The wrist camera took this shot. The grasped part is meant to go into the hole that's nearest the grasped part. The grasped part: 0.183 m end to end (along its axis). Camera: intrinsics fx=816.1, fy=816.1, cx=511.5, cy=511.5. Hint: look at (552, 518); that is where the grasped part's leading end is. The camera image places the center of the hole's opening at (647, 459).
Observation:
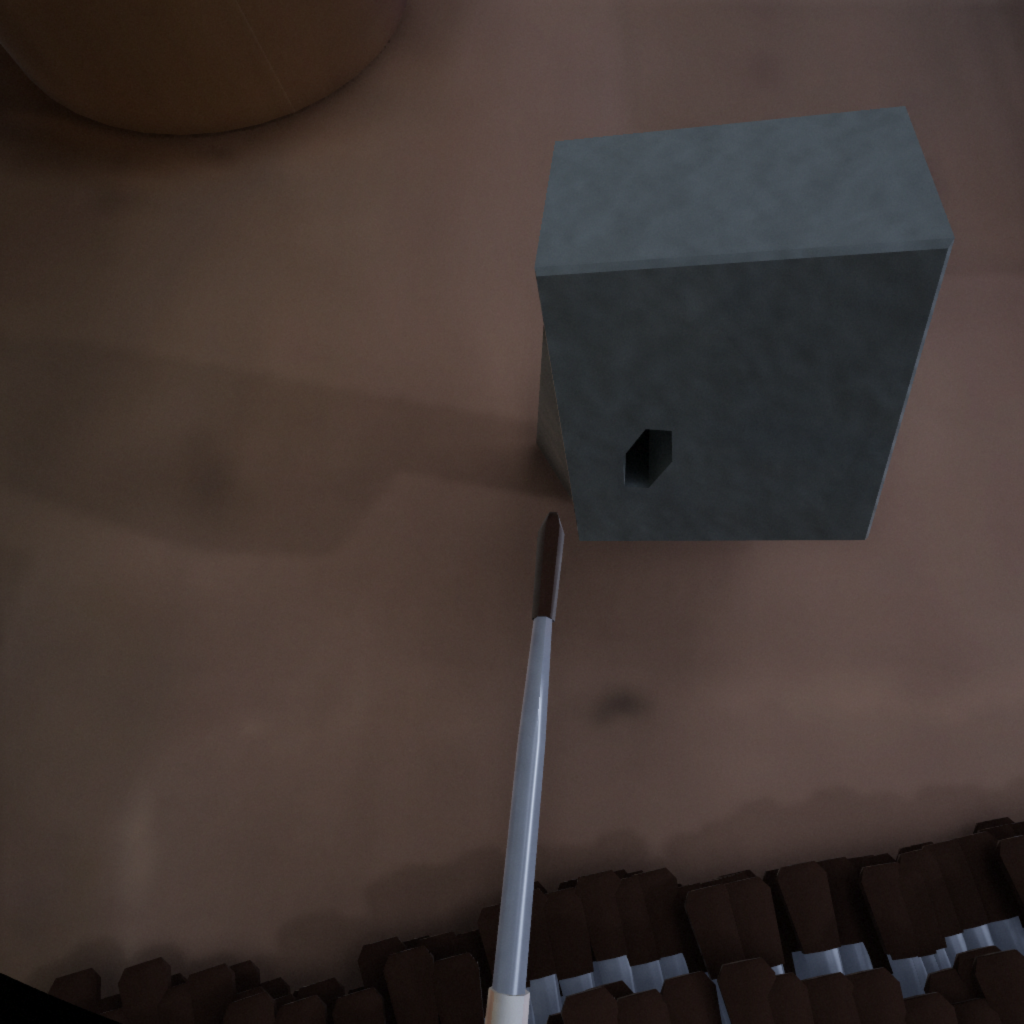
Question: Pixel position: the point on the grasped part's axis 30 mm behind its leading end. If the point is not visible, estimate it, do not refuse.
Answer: (522, 848)
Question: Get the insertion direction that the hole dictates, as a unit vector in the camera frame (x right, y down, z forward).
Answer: [0.11, -0.78, 0.61]
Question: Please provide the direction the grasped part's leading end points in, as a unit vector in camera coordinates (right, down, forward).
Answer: [0.10, -0.95, 0.28]
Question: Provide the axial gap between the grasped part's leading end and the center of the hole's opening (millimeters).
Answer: 9 mm
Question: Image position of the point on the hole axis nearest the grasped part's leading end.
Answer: (645, 529)
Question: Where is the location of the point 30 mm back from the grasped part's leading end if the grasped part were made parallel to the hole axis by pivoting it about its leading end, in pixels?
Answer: (518, 833)
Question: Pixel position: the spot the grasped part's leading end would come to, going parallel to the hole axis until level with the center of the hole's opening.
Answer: (559, 450)
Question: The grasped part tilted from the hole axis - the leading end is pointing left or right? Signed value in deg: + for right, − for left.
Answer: +1
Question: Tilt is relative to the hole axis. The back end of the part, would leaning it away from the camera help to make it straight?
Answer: No
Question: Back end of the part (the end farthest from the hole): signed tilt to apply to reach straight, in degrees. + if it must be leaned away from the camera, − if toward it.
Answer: -21°
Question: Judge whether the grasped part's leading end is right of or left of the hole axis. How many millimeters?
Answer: left, 9 mm
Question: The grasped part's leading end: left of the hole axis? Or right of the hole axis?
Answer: left
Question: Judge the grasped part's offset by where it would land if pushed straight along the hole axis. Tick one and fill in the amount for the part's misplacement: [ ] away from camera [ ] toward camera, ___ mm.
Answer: Toward camera, 1 mm
